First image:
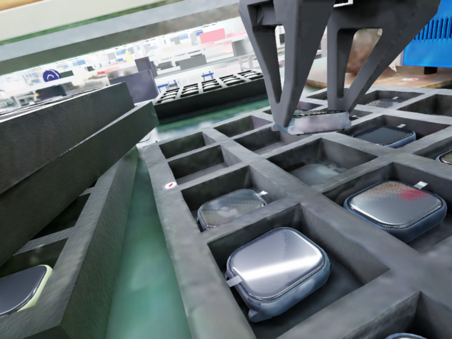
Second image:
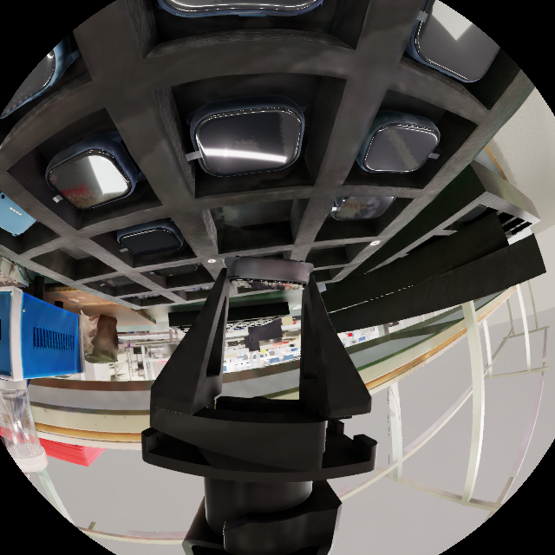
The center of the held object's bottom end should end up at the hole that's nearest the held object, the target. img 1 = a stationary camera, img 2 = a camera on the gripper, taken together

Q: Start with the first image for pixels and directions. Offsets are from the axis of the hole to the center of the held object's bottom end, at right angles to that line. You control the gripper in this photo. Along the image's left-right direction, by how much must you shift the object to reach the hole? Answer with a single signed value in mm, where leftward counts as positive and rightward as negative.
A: -3.4 mm

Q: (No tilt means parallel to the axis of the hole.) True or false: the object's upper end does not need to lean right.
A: true

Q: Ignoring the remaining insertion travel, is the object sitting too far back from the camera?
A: No.

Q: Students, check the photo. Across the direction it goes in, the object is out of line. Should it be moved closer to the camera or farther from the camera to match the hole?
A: Farther

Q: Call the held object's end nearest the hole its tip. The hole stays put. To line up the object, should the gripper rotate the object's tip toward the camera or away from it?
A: Rotate the tip 12.7° away from the camera.

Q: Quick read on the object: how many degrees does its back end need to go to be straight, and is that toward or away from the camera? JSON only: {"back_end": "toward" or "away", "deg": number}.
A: {"back_end": "toward", "deg": 12.7}

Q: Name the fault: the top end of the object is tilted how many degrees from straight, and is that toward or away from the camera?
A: 12.7 degrees away from the camera
